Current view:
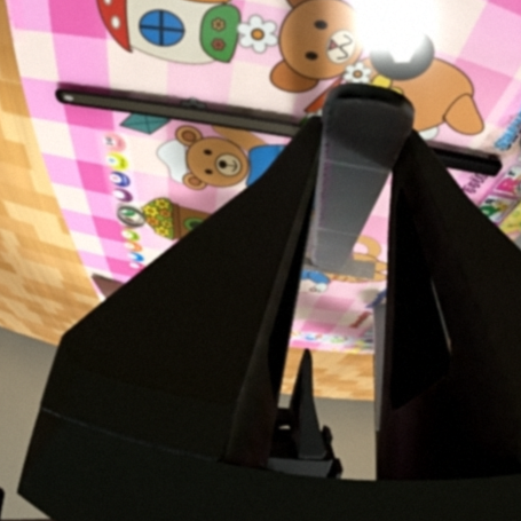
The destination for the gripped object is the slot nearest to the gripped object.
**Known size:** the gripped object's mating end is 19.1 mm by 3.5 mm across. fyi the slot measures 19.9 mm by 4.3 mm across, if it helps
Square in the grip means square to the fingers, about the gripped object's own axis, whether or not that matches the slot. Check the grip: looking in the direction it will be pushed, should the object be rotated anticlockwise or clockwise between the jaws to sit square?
It should be rotated anticlockwise between the jaws.
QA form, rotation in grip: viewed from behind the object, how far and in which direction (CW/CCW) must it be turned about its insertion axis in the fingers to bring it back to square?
5° CCW
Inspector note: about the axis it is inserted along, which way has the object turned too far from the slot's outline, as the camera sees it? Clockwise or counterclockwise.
clockwise
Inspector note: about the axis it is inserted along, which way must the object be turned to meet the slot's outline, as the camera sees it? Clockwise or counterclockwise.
counterclockwise
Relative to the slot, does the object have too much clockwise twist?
Yes.
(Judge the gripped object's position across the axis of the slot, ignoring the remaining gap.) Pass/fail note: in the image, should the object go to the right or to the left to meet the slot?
To the left
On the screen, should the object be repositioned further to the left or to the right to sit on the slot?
It should be repositioned further to the left.
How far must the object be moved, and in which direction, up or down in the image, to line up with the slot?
1.3 mm up
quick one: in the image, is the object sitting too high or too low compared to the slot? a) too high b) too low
b
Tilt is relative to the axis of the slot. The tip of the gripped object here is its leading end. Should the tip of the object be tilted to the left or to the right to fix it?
The tip should be tilted to the left.
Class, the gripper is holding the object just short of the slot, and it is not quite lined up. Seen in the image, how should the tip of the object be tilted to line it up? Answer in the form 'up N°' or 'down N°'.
up 11°
